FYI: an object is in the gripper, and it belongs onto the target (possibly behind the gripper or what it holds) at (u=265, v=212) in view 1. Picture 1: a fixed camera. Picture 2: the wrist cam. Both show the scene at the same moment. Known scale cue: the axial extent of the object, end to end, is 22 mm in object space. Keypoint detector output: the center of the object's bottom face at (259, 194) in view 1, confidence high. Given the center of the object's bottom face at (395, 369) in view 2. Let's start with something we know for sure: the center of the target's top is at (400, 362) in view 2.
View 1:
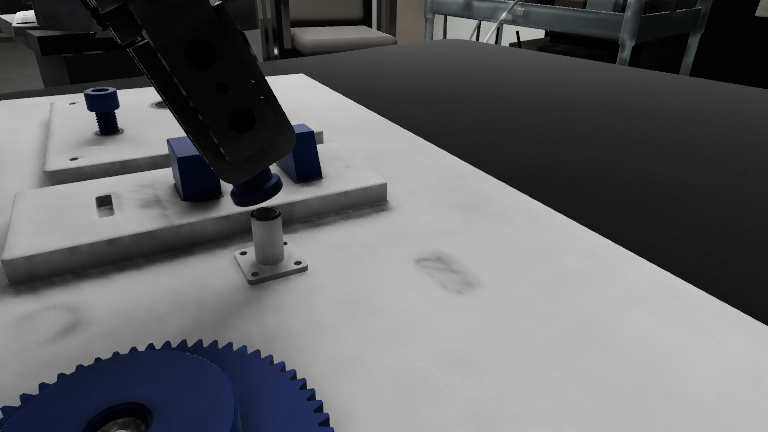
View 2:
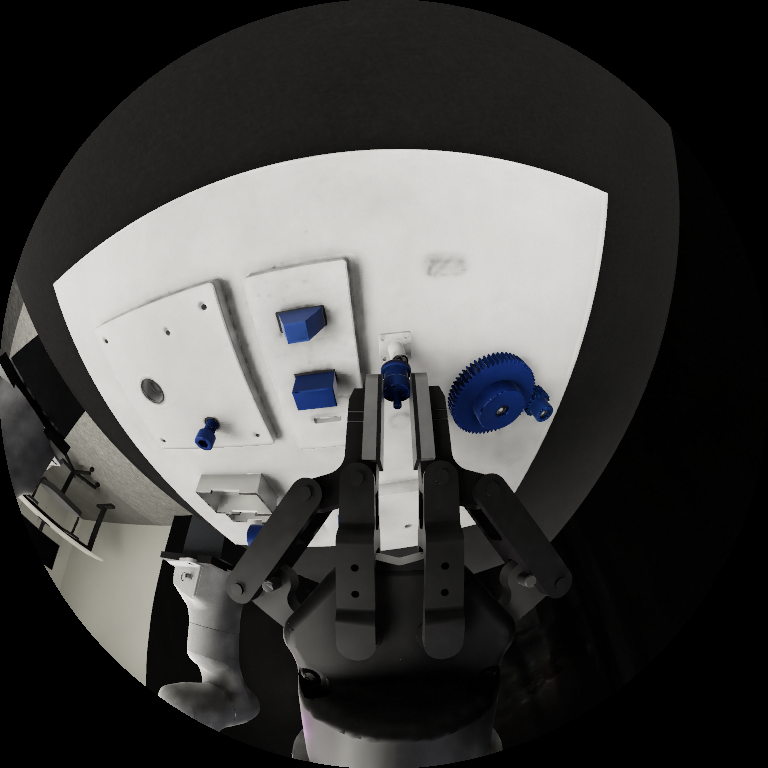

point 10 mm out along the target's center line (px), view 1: (262, 179)
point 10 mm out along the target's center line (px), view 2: (403, 373)
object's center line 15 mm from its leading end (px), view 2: (396, 394)
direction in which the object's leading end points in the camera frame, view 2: [-0.01, -0.78, 0.62]
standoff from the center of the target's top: 4.5 mm
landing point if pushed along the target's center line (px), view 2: (394, 364)
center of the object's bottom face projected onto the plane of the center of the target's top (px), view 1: (260, 208)
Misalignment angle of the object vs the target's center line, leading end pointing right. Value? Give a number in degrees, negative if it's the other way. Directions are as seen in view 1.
16
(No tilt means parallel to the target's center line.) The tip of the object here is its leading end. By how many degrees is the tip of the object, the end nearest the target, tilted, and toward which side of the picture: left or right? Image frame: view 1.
16° to the right
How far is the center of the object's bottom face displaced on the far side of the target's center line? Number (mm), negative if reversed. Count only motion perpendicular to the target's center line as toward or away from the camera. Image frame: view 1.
2.7
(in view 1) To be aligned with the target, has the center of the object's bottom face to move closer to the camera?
yes
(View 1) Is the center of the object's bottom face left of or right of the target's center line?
left
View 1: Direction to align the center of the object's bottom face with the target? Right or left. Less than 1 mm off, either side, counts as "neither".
right
